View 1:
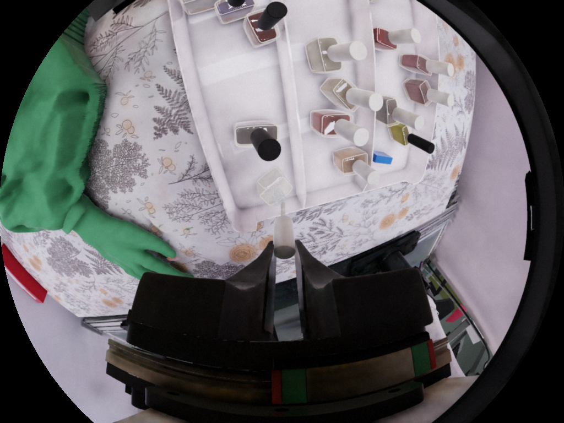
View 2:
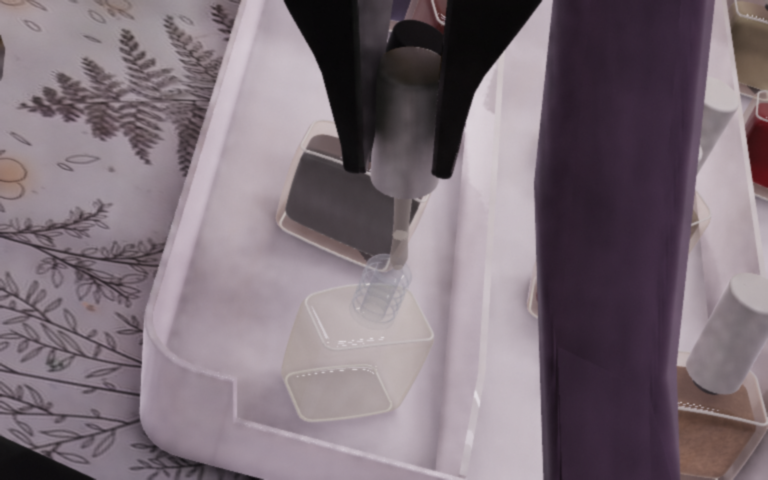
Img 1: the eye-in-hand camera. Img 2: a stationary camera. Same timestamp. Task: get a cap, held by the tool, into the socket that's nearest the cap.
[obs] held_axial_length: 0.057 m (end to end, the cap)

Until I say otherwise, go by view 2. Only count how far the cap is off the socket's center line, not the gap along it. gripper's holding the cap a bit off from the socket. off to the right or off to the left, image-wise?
to the right
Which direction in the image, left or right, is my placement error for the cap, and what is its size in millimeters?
Right, 1.6 mm
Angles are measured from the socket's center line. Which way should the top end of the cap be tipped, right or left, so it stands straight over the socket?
It should be tipped right.
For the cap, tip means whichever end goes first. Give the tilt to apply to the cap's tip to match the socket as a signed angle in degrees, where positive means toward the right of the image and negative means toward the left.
-14°
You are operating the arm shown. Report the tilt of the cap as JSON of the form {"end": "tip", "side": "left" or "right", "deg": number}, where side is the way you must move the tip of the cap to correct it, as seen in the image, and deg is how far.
{"end": "tip", "side": "left", "deg": 14}
